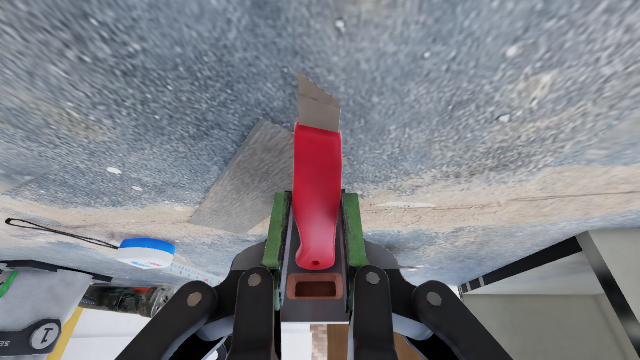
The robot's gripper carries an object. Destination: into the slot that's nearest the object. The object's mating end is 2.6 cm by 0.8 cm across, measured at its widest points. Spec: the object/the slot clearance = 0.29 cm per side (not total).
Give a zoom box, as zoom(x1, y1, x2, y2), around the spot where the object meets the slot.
zoom(240, 150, 390, 300)
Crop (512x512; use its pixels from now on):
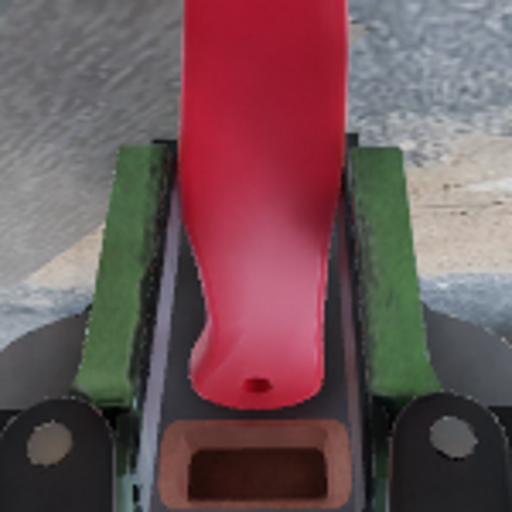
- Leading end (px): (256,393)
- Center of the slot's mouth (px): (255,463)
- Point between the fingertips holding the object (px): (259,202)
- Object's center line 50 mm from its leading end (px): (256,273)
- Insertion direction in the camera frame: [0.01, 0.52, 0.85]
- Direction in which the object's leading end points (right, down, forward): [-0.01, 0.65, 0.76]

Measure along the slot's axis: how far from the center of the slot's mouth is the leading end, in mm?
Can't tell exactly when looking along the axis: about 0 to 11 mm. A side view would help.
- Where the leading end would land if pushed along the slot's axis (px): (256,396)
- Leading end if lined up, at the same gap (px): (254,460)

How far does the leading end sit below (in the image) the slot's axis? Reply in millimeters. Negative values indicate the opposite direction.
-13.0

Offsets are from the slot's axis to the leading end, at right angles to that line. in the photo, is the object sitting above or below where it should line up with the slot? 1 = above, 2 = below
1

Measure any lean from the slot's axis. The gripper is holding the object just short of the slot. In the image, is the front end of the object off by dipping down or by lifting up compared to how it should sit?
down
